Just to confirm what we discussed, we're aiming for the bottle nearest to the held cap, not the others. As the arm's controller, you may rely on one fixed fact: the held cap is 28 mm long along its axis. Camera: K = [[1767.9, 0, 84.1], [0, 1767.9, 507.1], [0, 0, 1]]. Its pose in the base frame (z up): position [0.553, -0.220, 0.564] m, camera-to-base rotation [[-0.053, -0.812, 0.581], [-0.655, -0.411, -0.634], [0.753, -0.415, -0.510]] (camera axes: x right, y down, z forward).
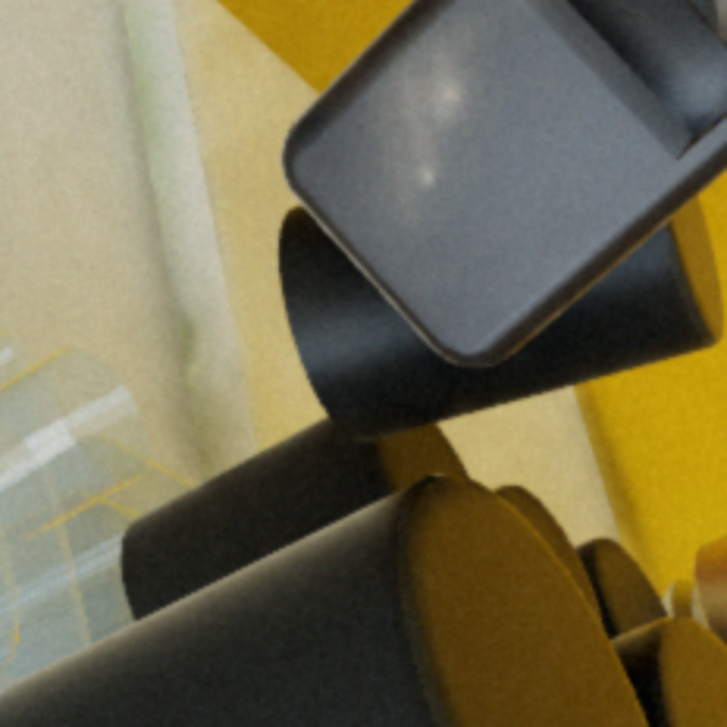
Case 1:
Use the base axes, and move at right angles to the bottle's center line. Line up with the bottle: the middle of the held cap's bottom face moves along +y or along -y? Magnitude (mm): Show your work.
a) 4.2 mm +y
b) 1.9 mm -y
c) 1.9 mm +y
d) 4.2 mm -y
Move down in the image ≈ -3.1 mm, along [-0.71, -0.70, 0.00]
Move farther from the camera ≈ -2.9 mm, along [0.70, -0.71, 0.00]
y: -3.1 × -0.7 + -2.9 × -0.71 = 4.2 mm
Answer: a

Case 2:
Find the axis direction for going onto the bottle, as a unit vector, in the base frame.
[0.00, 0.00, -1.00]

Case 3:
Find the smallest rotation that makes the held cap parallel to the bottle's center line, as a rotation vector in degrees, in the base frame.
[-10, 7, 0]

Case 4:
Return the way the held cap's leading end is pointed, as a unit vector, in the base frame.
[0.13, 0.17, -0.98]

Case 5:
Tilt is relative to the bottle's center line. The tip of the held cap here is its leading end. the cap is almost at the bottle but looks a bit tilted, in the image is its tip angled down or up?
its tip is angled up.

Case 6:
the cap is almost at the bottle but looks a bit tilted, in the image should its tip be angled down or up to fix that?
its tip should be angled down.

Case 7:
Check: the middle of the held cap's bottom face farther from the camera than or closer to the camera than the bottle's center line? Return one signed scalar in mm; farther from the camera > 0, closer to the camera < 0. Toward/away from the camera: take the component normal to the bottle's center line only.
2.9
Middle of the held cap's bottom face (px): x=332, y=324
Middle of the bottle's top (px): x=101, y=413
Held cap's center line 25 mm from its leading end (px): x=652, y=225
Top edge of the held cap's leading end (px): x=294, y=206
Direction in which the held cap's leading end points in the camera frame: [-0.85, 0.24, 0.47]
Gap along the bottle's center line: 20.3 mm
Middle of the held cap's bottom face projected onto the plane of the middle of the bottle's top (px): x=133, y=437
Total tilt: 12°
